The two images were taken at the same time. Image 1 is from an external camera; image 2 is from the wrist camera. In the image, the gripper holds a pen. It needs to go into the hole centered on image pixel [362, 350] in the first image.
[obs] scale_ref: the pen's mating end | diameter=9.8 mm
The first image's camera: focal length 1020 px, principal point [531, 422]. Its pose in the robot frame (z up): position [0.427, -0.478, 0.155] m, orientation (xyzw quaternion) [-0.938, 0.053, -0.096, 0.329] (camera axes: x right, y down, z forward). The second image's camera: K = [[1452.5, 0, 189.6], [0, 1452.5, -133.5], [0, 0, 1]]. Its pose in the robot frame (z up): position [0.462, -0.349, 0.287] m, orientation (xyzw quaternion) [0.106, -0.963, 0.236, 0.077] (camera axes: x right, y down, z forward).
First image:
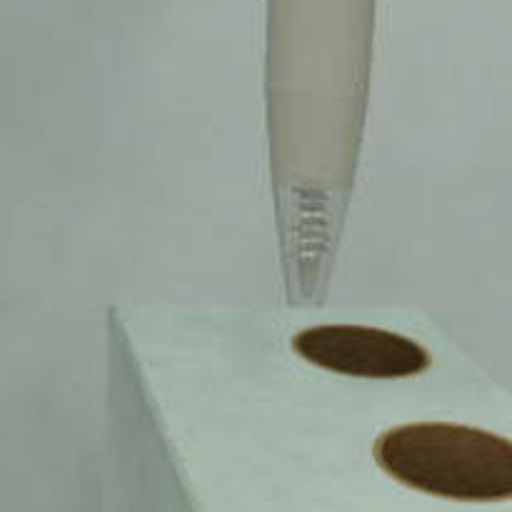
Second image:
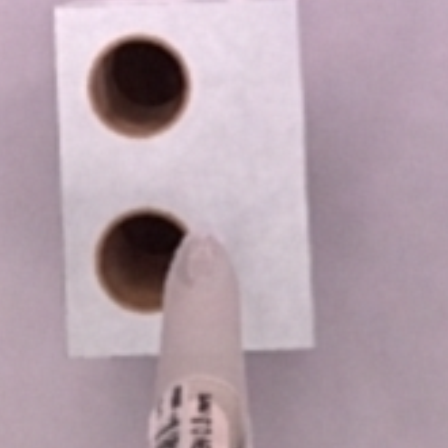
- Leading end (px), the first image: [305, 308]
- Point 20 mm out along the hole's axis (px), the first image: [386, 173]
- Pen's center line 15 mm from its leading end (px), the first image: [313, 157]
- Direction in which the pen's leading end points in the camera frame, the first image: [-0.11, 0.96, 0.27]
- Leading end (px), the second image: [203, 232]
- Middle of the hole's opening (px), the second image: [146, 260]
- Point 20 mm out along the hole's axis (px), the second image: [139, 291]
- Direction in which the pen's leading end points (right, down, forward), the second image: [0.01, -0.11, 0.99]
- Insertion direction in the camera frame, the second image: [0.02, 0.06, 1.00]
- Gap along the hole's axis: 6.8 mm
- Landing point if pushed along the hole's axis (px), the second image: [203, 223]
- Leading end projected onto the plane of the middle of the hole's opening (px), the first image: [299, 369]

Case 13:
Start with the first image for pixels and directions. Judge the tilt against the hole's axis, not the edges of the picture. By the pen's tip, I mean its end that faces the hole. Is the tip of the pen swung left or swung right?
It's swung right.

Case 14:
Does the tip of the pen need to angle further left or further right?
Further left

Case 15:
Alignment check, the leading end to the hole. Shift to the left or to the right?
Right

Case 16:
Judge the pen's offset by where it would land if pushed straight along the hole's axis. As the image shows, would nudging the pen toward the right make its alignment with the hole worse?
No

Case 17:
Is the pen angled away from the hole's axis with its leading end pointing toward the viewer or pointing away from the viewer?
Toward

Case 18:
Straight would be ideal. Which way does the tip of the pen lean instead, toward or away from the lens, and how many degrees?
Toward the lens, 9°

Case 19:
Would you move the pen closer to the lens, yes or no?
No

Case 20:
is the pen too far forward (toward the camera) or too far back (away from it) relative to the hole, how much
too far forward, 7.9 mm

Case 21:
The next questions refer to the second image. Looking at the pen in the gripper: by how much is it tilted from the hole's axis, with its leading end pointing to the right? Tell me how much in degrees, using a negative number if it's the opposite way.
0
